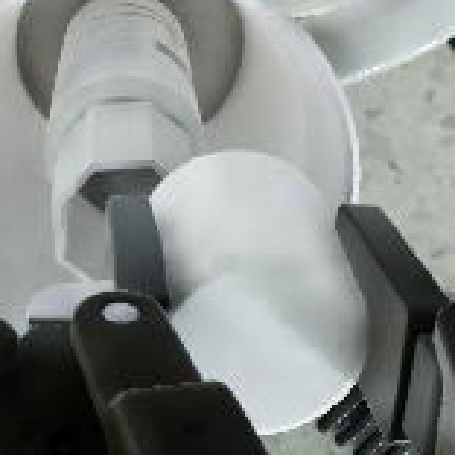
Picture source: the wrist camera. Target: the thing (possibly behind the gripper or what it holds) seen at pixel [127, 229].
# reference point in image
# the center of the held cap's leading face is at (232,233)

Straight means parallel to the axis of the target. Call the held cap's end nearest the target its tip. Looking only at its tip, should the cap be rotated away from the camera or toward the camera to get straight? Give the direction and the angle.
Away from the camera, 3°
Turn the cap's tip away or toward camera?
away
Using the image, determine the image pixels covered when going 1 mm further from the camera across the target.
5.0
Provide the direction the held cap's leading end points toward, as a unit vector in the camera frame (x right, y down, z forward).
[-0.04, -0.34, 0.94]
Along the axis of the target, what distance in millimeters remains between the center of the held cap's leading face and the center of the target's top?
4.4 mm
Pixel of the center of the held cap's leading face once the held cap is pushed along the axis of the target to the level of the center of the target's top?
(229,222)
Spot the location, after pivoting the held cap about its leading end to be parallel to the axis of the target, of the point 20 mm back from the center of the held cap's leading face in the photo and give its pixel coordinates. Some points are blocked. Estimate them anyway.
(246,290)
